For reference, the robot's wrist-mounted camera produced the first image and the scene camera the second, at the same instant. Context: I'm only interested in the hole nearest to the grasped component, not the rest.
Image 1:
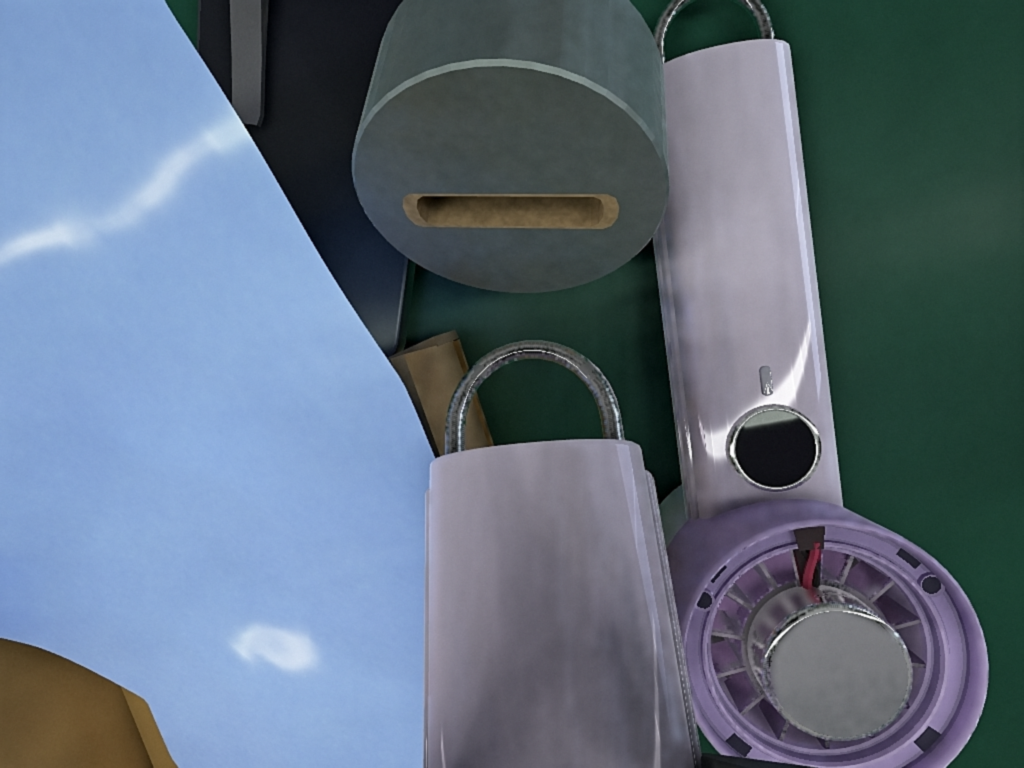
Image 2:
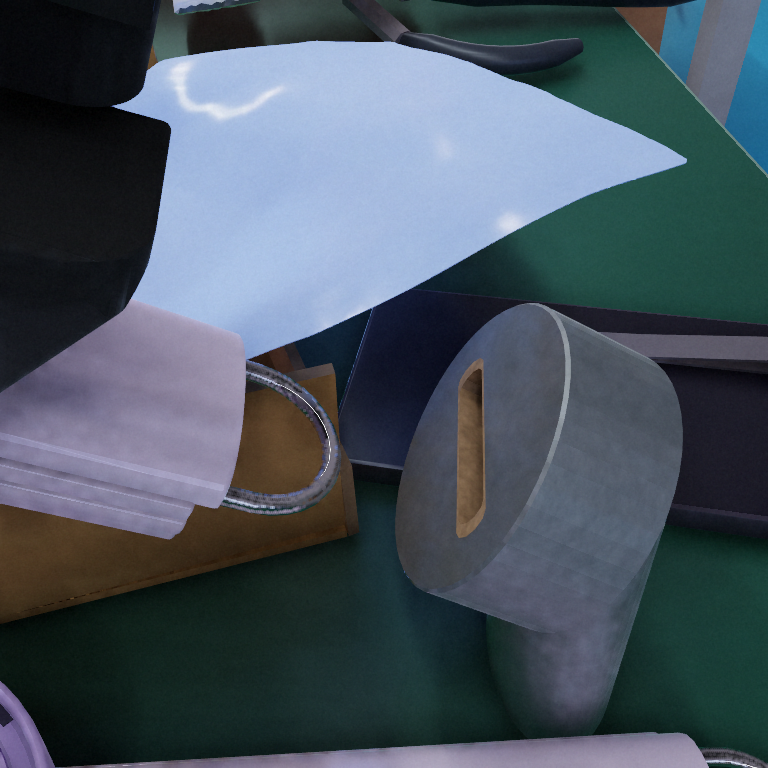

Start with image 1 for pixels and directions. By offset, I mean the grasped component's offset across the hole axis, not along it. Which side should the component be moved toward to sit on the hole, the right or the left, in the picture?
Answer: left
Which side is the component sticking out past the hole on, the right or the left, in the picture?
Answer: right
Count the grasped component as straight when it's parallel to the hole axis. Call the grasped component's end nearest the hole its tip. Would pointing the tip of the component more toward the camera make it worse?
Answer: No
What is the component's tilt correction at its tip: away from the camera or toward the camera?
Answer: The tip needs 2° toward the camera.
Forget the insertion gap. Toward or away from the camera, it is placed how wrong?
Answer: Too far away from the camera
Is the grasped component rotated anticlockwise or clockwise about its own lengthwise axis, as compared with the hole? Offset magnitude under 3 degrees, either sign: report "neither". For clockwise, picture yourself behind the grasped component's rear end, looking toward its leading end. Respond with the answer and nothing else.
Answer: neither
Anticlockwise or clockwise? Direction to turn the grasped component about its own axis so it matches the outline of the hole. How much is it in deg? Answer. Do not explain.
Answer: clockwise, 1 degree
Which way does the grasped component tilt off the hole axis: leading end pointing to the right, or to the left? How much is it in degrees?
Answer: left, 8 degrees
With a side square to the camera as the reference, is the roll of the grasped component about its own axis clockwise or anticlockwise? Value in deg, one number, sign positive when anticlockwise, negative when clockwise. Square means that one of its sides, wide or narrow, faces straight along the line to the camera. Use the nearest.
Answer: 2
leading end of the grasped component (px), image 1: (525,341)
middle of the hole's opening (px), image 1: (508,211)
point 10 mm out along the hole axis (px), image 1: (504,257)
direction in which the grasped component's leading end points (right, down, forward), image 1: [-0.06, -0.92, 0.39]
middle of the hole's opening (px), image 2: (470,441)
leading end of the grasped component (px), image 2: (340,457)
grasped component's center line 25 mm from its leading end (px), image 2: (210,421)
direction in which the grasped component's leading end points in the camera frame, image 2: [0.86, 0.28, 0.42]
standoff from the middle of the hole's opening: 19.6 mm
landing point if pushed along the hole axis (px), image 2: (431,493)
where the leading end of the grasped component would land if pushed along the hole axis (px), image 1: (531,256)
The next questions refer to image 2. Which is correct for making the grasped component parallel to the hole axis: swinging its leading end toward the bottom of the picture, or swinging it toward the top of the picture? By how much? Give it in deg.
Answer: down, 6 degrees
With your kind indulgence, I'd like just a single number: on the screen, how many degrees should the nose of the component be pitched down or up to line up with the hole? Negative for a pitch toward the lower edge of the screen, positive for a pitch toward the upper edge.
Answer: -6°
